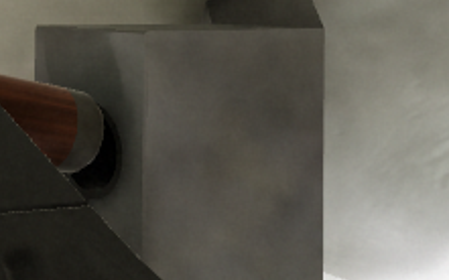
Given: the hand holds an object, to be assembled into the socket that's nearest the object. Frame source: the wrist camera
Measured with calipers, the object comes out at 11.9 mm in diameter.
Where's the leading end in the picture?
(84, 133)

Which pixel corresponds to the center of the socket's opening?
(88, 149)

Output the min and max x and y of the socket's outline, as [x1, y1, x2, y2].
[62, 108, 116, 191]

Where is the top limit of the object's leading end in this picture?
(86, 96)

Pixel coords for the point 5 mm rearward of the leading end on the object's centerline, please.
(57, 128)

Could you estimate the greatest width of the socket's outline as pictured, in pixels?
83 px

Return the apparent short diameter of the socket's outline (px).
53 px

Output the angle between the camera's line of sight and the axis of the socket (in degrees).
49 degrees

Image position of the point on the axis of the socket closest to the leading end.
(68, 152)

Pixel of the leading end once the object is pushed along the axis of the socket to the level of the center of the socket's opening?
(105, 130)

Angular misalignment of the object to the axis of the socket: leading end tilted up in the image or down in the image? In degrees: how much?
down, 14 degrees

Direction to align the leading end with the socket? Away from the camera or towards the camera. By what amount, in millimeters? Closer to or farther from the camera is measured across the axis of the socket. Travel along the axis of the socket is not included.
away, 4 mm

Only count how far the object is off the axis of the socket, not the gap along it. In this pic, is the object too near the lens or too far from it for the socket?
Too near

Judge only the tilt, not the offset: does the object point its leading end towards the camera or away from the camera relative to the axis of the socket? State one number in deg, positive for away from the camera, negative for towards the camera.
-1

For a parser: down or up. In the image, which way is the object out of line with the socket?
up
